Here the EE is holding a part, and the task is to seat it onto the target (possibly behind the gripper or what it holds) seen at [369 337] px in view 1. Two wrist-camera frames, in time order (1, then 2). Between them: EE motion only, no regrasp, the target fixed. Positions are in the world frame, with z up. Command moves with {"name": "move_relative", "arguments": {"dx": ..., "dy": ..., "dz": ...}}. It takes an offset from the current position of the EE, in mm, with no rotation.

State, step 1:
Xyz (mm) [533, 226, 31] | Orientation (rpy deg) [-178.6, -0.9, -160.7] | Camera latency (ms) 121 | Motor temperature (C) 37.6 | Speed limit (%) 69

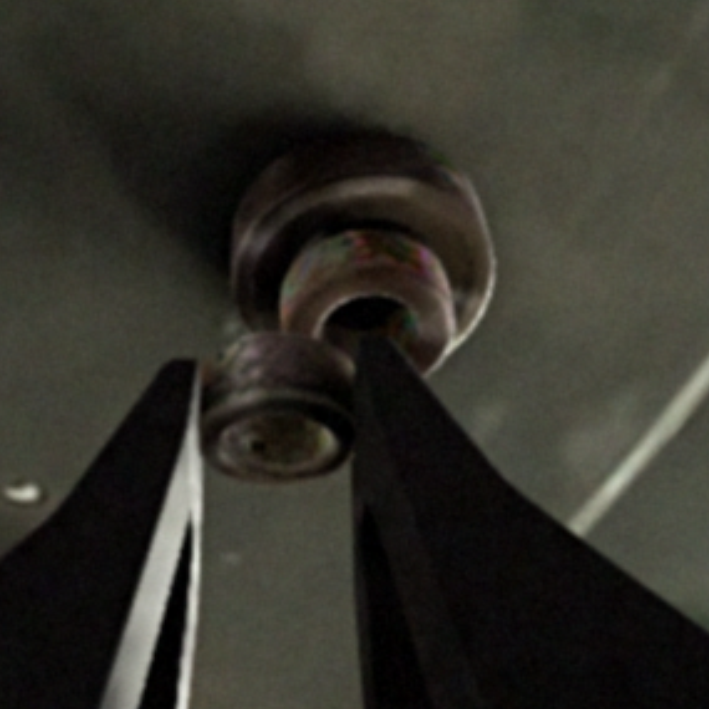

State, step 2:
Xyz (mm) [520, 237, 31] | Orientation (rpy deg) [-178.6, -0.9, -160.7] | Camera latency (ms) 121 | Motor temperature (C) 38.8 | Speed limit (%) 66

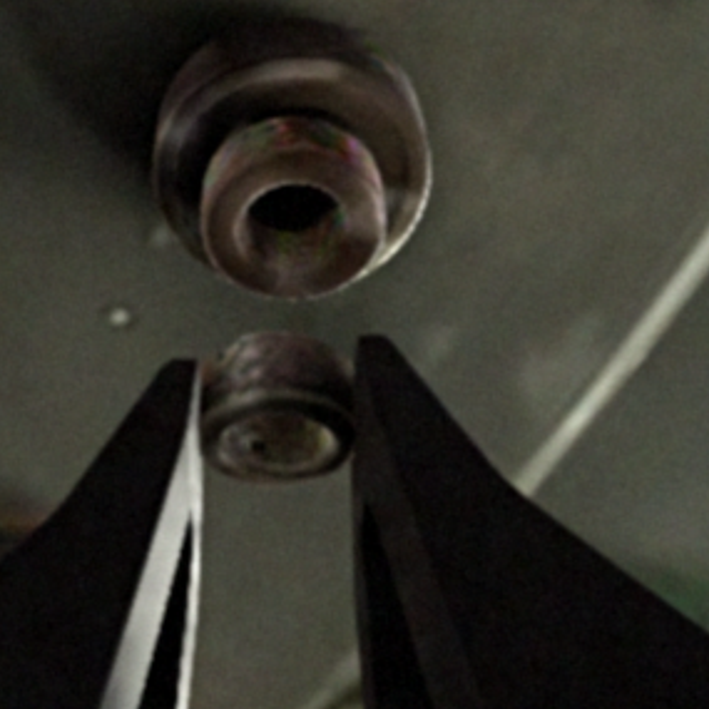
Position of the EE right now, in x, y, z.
[520, 237, 31]

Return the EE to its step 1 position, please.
{"name": "move_relative", "arguments": {"dx": 13, "dy": -11, "dz": 0}}

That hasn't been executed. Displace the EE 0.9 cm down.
{"name": "move_relative", "arguments": {"dx": 0, "dy": 0, "dz": -9}}
